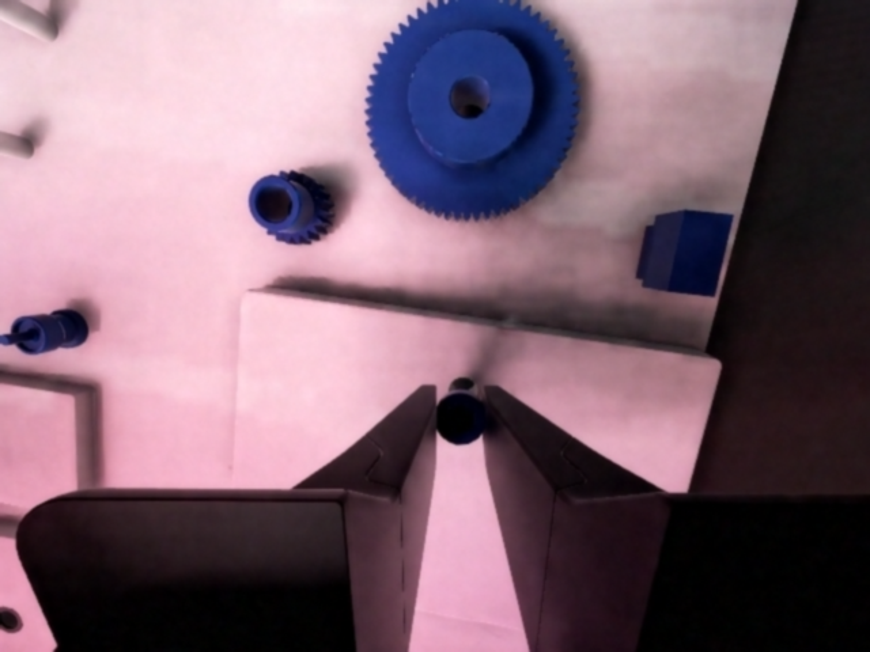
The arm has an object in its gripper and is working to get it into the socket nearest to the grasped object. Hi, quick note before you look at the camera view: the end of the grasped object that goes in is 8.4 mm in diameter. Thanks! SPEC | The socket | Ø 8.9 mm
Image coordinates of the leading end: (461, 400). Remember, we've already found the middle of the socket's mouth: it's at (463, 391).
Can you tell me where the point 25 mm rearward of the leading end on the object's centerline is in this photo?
(460, 415)
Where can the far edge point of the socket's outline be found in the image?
(462, 404)
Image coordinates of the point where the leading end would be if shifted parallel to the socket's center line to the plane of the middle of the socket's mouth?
(461, 398)
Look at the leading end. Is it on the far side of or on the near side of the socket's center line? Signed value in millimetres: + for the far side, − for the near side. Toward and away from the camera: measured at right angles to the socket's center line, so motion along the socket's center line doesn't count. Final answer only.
2.5
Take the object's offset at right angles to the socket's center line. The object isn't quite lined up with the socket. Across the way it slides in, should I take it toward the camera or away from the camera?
toward
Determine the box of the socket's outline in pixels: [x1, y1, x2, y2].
[449, 377, 477, 404]
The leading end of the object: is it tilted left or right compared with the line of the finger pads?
Right
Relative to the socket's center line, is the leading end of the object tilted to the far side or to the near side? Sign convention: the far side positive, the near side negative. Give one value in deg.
12.0
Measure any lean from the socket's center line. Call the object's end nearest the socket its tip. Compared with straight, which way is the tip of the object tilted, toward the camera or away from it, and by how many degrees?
Away from the camera, 12.0°
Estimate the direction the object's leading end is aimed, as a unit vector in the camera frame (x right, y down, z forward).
[0.07, 0.04, 1.00]
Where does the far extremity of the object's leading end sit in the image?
(460, 414)
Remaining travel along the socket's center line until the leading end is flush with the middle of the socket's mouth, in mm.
1.9 mm
